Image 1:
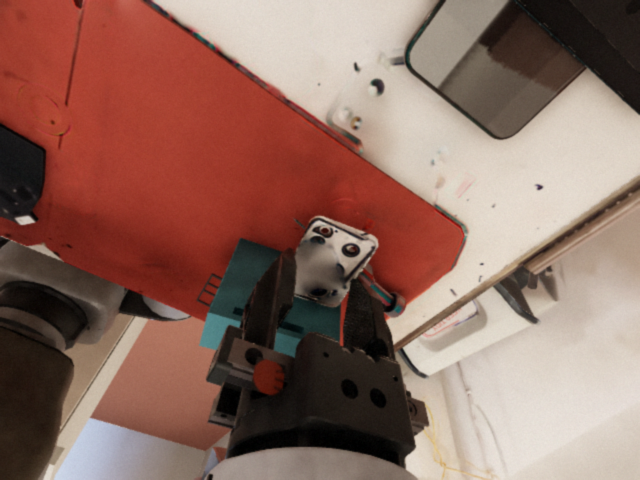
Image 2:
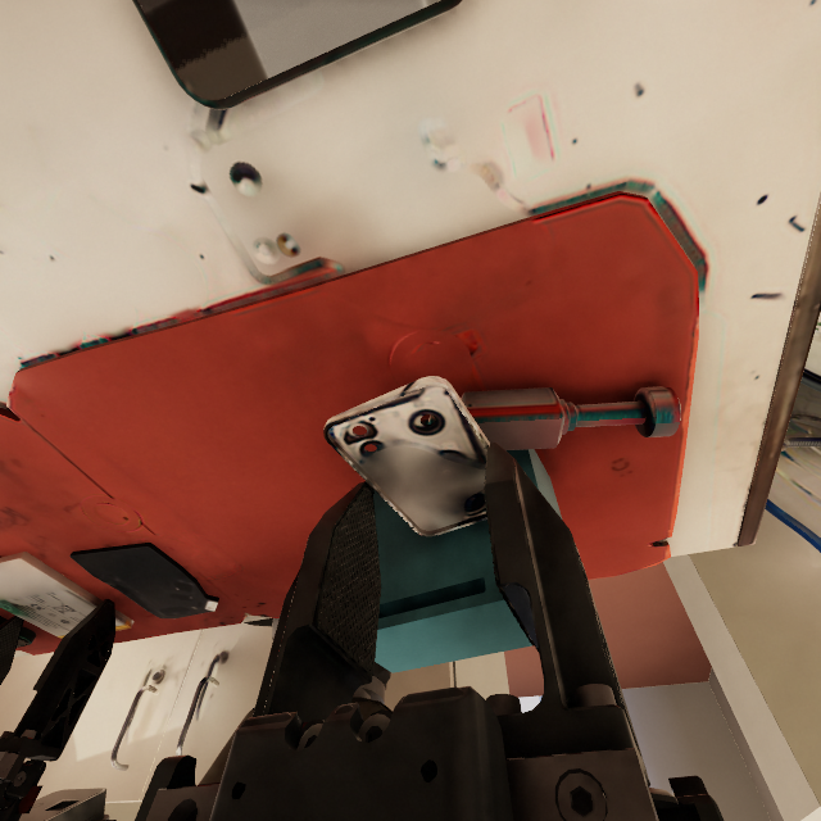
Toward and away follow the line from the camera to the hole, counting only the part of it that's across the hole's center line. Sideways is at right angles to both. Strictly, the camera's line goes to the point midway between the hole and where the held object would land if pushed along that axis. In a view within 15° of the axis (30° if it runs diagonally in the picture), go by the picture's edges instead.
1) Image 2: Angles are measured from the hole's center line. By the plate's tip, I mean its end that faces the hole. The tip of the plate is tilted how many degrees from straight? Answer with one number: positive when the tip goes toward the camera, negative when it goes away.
-1.5°
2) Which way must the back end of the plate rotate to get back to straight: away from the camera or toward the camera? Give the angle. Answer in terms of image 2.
Away from the camera, 1.5°
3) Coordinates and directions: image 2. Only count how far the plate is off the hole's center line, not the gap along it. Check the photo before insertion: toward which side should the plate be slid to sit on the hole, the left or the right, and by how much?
The left, 29.4 mm
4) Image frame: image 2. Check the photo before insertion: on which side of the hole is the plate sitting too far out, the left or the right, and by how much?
The right, 29.4 mm
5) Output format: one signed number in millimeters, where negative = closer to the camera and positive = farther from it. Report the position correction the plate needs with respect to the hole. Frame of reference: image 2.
-7.1
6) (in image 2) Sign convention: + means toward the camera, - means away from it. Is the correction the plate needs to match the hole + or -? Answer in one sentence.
The correction is +.
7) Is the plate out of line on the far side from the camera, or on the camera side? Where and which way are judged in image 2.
On the far side from the camera, 7.1 mm.
